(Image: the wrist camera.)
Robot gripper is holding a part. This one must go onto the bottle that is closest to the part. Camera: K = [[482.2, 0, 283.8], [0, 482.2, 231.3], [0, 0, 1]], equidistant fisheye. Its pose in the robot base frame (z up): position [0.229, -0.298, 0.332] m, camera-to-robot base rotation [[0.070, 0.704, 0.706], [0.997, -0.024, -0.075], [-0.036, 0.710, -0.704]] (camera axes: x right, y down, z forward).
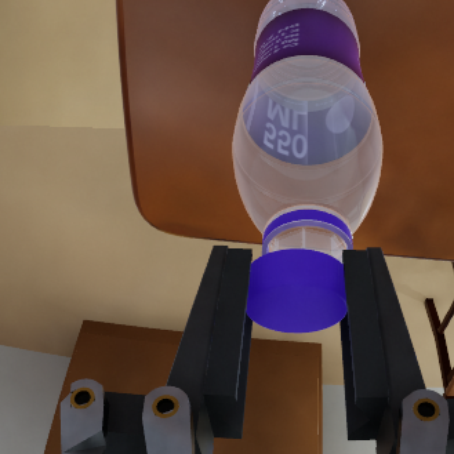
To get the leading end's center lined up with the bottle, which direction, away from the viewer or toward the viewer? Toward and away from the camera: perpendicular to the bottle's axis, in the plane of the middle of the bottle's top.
Away
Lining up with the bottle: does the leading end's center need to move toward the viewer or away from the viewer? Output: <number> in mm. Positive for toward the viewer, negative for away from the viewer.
-3.6
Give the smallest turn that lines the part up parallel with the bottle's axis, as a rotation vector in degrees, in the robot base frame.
[0, -6, 0]
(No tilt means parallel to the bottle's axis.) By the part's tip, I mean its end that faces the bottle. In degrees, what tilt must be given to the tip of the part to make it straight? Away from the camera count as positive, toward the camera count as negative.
+6°
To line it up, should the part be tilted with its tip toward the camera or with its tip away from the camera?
Tilt it 6° with its tip away from the camera.
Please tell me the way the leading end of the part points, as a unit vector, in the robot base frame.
[-0.11, -0.01, -0.99]
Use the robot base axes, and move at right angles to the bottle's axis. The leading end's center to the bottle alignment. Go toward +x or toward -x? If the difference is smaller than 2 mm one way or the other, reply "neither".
+x
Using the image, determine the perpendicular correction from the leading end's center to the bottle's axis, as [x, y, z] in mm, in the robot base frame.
[3.8, 3.2, 0.0]
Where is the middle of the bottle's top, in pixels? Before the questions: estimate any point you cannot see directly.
[307, 274]
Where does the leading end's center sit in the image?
[296, 278]
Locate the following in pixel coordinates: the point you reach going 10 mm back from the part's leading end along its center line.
[296, 306]
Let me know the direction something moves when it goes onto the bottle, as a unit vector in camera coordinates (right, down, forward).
[0.04, -0.71, 0.70]
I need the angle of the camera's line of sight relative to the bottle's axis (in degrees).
50
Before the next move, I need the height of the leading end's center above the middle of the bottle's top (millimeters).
4.7
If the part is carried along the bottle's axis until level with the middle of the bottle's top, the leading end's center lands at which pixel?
[297, 267]
